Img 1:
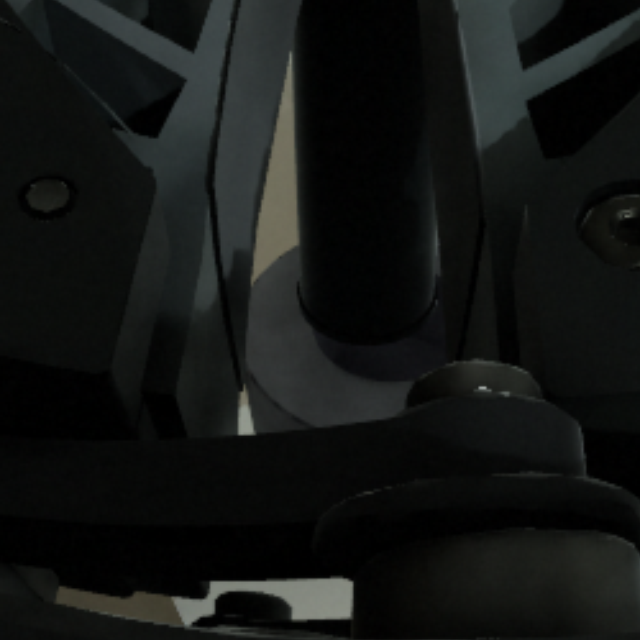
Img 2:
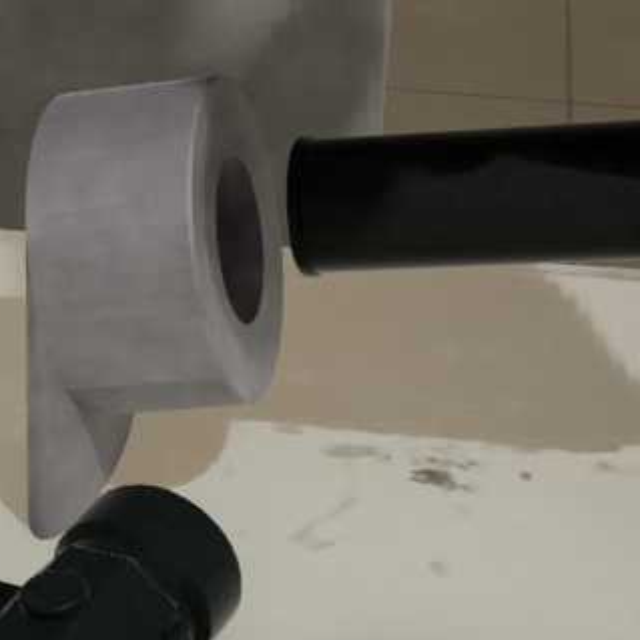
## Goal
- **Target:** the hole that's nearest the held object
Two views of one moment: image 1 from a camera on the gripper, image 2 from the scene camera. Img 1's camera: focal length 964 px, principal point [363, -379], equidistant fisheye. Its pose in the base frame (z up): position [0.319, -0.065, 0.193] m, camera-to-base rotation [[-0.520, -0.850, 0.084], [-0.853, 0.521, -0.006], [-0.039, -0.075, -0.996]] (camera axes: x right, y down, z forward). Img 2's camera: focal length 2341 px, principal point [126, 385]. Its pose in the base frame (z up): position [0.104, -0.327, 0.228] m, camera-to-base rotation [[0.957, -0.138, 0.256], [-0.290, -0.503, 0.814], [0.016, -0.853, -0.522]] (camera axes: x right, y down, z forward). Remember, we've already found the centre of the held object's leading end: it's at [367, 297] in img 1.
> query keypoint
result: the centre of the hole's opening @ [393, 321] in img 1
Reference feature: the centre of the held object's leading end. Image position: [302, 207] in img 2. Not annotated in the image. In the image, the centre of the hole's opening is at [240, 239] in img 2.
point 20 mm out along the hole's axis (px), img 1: [393, 250]
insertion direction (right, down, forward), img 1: [0.02, 0.99, 0.17]
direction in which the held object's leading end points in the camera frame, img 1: [-0.01, 0.99, 0.13]
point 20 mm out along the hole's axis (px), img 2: [358, 227]
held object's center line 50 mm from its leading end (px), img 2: [610, 191]
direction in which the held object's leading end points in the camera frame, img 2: [-0.95, 0.03, 0.32]
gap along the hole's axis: 10.2 mm
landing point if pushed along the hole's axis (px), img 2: [242, 213]
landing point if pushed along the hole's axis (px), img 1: [368, 332]
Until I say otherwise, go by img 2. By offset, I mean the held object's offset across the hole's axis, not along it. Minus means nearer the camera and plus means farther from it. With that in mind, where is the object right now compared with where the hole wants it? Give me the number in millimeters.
+2.7 mm
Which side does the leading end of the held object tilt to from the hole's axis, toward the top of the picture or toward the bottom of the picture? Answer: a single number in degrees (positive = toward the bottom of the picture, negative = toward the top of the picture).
-3
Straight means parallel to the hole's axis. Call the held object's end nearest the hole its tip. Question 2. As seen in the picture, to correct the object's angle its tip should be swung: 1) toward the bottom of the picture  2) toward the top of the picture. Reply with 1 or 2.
1
